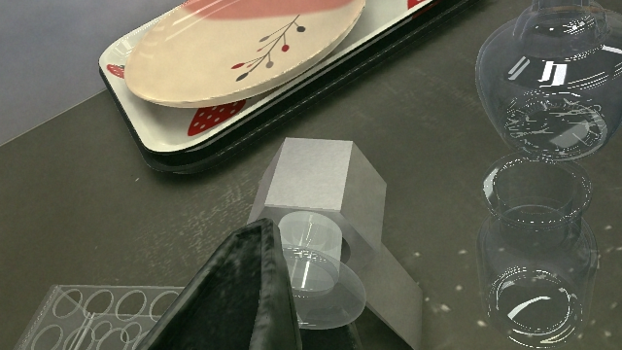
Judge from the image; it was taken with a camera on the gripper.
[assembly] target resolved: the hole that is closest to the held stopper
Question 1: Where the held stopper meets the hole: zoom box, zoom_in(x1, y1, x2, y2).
zoom_in(210, 130, 390, 310)
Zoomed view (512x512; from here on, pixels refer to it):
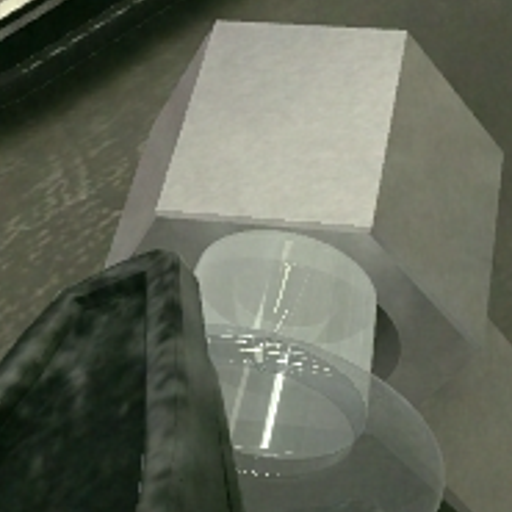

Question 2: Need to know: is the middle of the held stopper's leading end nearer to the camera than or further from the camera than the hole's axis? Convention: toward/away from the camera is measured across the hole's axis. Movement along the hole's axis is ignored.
nearer

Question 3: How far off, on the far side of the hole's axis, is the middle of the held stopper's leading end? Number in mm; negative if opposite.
-10.1

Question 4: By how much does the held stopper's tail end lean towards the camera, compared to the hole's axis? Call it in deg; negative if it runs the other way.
1

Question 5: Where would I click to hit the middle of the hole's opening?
(279, 334)

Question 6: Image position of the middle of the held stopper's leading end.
(285, 290)

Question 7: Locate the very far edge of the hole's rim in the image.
(265, 396)

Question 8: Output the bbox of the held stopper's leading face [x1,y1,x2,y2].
[195, 229, 377, 345]

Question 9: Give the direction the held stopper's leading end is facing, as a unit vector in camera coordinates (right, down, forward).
[0.19, -0.71, 0.68]

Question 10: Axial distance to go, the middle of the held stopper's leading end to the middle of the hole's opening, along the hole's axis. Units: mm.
1.0 mm

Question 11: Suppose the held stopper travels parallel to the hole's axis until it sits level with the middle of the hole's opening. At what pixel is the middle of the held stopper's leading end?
(287, 282)
